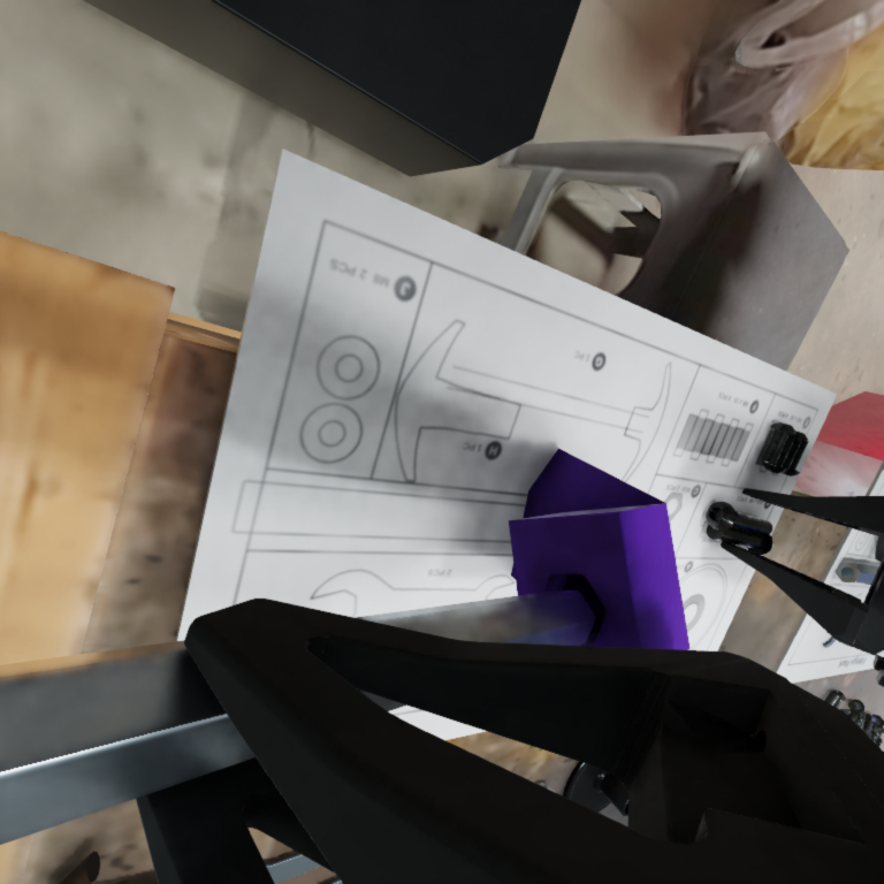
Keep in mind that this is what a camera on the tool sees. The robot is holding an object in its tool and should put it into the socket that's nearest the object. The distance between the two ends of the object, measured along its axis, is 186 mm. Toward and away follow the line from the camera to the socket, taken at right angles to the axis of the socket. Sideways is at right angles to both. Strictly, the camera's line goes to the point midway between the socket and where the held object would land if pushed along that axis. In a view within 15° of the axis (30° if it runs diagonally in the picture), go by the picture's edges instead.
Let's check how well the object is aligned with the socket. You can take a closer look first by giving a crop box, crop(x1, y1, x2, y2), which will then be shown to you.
crop(330, 430, 630, 730)
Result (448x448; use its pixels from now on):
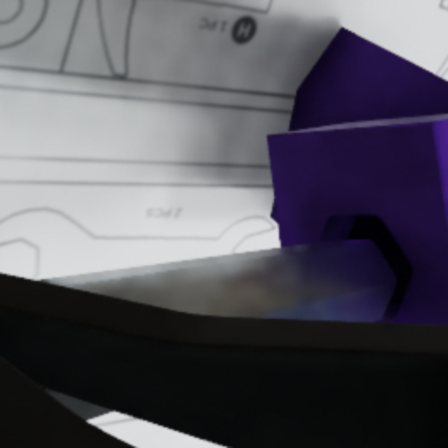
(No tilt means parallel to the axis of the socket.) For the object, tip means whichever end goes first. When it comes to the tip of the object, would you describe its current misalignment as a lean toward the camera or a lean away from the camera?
Away
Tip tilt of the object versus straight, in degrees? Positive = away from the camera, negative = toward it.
+8°
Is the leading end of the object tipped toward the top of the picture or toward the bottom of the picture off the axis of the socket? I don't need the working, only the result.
Down
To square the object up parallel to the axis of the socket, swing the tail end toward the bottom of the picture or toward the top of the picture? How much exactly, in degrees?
Down, 5°
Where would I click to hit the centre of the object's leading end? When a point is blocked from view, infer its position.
[356, 279]
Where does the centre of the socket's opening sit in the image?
[360, 266]
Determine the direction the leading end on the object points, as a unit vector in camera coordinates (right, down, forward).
[0.61, 0.16, 0.78]
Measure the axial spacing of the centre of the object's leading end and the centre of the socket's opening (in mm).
3.0 mm
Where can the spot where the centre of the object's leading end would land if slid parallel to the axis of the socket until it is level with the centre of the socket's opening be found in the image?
[363, 276]
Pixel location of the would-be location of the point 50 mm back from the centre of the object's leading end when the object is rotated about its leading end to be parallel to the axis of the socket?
[206, 346]
